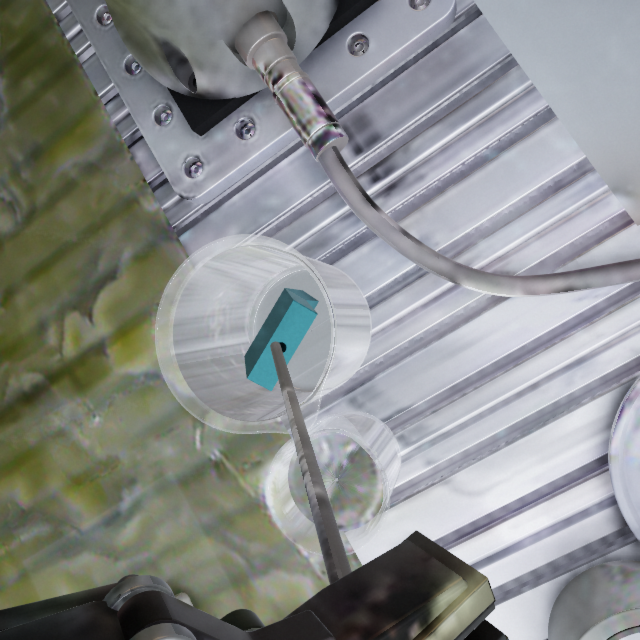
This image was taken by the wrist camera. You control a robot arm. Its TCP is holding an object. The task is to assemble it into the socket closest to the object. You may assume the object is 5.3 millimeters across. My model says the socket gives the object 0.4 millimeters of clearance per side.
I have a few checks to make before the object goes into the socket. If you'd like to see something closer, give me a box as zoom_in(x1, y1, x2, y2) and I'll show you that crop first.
zoom_in(210, 300, 310, 400)
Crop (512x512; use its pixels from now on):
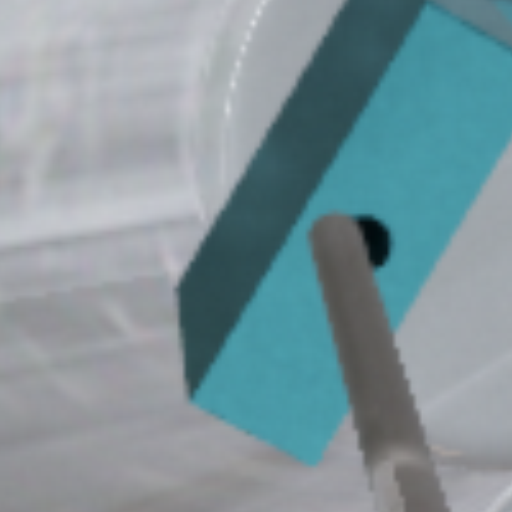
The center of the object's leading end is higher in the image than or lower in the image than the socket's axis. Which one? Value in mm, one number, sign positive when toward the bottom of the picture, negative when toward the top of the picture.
-4.5
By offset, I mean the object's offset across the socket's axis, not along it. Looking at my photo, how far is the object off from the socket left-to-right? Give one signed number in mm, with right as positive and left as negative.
-4.1 mm
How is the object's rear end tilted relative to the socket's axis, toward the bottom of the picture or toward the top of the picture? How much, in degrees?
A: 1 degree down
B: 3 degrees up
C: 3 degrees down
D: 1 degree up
C
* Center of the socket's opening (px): x=362, y=244
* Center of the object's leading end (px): x=333, y=231
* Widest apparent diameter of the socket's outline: 60 px
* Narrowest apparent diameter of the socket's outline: 56 px
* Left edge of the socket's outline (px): x=333, y=245
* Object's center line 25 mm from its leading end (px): x=354, y=308
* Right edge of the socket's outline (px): x=392, y=243
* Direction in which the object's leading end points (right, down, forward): [-0.16, -0.24, 0.96]
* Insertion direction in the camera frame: [-0.16, -0.19, 0.97]
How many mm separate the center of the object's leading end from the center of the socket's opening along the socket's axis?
Hard to tell when looking along the axis: about 0 to 27 mm. A side view would help.
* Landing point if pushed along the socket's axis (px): x=323, y=204
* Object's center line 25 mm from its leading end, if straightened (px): x=354, y=293
